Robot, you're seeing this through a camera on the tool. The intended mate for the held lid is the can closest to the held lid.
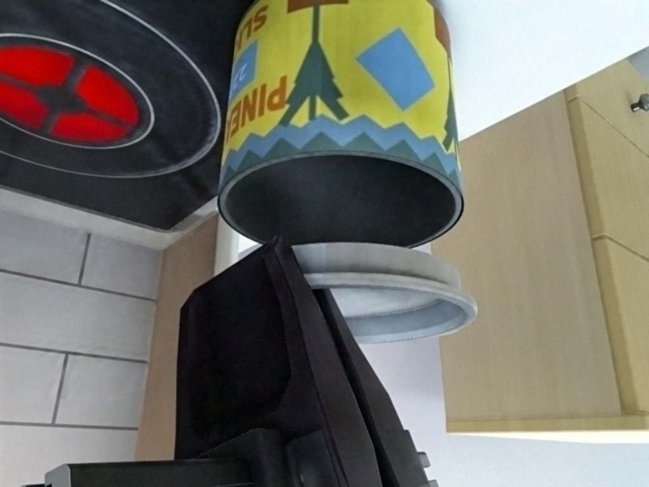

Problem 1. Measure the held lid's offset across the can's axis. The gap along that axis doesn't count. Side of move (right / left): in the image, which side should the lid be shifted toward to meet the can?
Left
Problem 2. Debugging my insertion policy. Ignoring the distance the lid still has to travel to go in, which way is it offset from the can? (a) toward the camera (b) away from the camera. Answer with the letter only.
b
